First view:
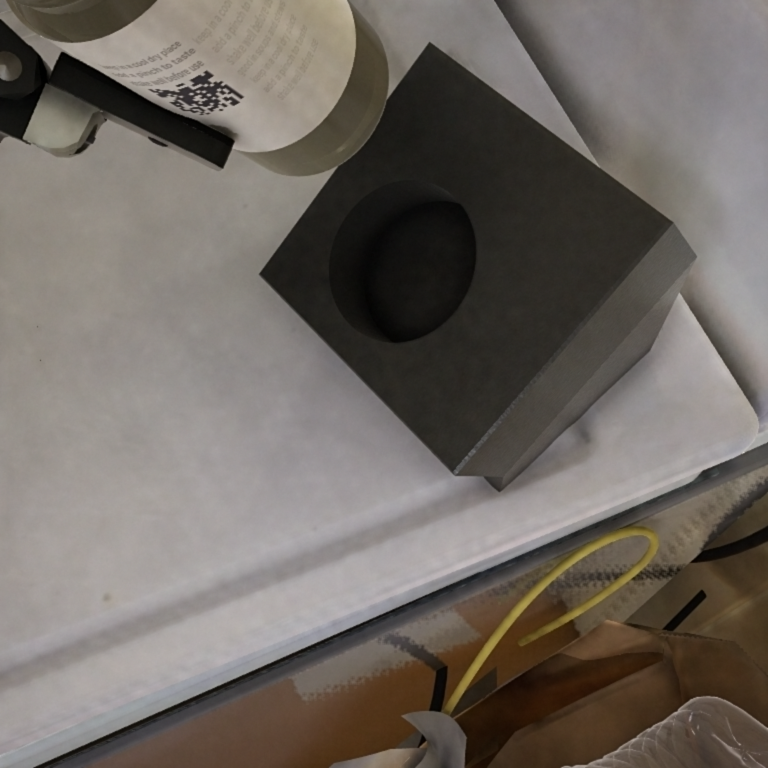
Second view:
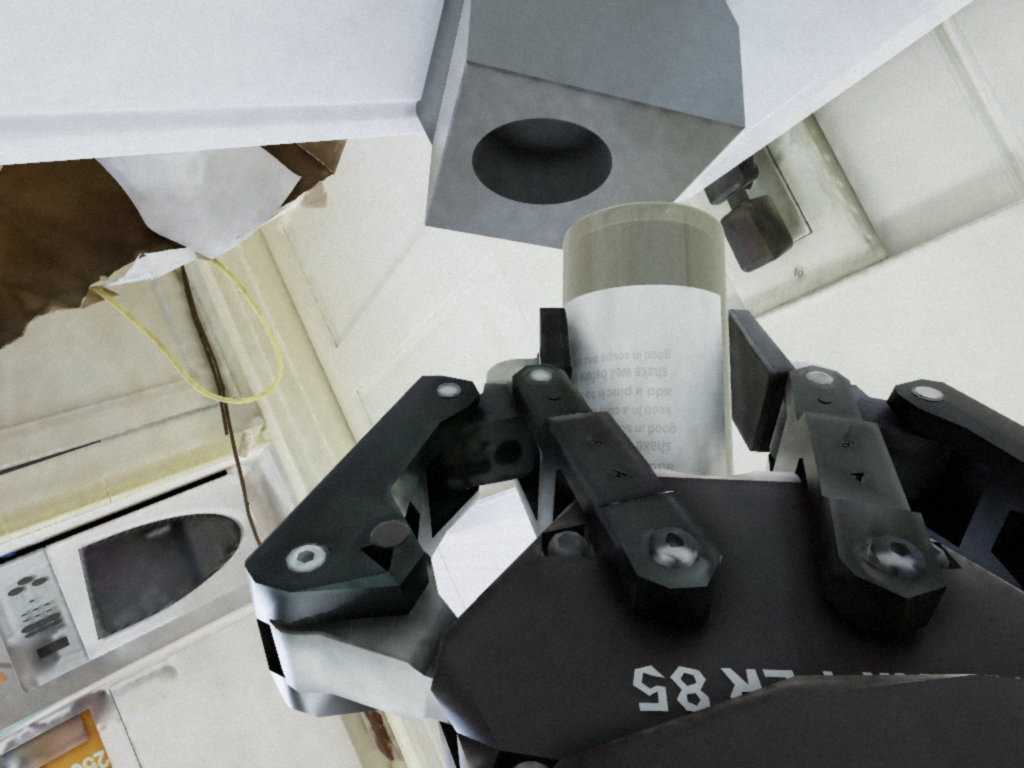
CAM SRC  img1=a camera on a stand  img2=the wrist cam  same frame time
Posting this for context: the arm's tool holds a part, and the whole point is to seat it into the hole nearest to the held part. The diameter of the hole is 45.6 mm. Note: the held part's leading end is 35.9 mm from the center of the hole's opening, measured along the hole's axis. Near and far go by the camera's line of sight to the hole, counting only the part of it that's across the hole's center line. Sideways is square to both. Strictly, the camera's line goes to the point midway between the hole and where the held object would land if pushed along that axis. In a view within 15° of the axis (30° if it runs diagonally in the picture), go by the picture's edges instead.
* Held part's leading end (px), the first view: (312, 94)
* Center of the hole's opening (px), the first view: (399, 260)
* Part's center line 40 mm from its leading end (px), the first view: (224, 21)
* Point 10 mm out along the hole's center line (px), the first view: (382, 252)
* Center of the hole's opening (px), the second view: (541, 166)
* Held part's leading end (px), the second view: (641, 234)
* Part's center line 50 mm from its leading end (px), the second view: (643, 413)
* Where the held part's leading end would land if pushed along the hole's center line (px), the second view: (640, 123)
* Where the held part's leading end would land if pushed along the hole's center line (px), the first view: (380, 142)
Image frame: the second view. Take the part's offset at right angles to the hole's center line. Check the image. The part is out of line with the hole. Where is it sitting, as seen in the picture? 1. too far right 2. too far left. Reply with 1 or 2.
1
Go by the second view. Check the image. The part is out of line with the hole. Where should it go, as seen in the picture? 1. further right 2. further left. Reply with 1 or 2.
2
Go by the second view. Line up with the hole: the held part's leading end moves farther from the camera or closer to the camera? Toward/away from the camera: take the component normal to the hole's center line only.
Farther
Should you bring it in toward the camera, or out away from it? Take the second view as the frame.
Out away from it
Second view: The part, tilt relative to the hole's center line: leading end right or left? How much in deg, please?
Left, 0.7 degrees
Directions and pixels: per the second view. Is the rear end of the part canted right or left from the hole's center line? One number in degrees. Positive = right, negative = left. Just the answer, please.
0.7
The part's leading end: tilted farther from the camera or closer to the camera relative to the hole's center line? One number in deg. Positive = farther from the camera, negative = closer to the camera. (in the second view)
-5.7
